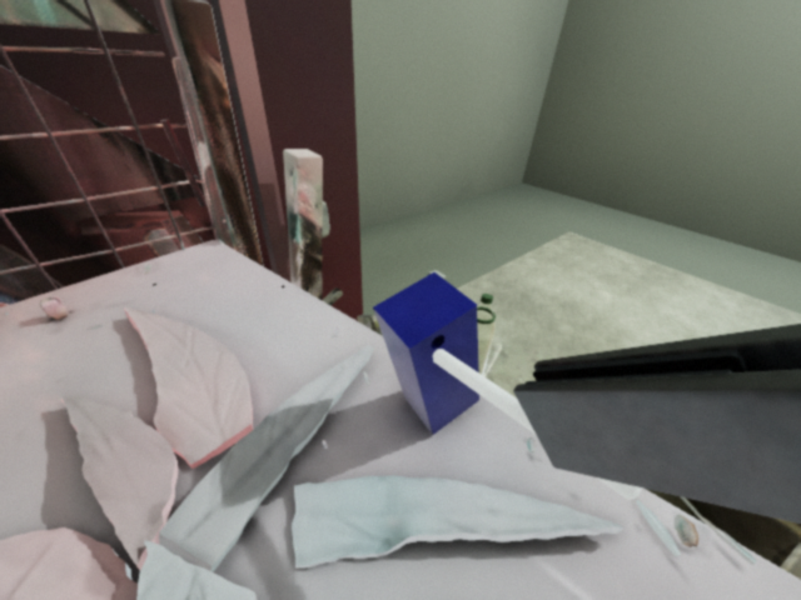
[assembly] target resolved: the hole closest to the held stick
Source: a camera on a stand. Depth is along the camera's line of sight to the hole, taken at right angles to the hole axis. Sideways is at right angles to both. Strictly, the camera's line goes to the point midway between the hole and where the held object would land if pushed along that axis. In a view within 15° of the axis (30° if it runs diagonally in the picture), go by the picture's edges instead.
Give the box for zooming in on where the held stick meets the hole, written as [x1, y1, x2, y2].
[390, 280, 520, 410]
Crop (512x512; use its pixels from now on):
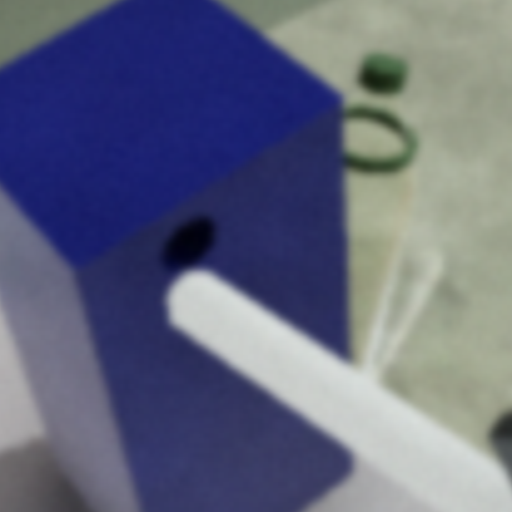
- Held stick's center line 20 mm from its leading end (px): [329, 392]
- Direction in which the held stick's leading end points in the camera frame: [-0.71, -0.44, 0.54]
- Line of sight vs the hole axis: 58°
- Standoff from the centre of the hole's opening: 0.37 cm
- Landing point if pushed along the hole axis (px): [159, 269]
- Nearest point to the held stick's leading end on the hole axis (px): [209, 264]
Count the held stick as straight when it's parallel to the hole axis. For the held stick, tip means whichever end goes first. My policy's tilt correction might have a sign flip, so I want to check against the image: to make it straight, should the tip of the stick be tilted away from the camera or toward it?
The tip should be tilted away from the camera.
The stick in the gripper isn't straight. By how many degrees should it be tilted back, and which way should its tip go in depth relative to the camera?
9°, tip away from the camera
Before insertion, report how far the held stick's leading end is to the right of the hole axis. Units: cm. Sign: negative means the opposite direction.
-0.44
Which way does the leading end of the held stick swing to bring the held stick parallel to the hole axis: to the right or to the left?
Right
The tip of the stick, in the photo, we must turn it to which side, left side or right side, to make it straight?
right
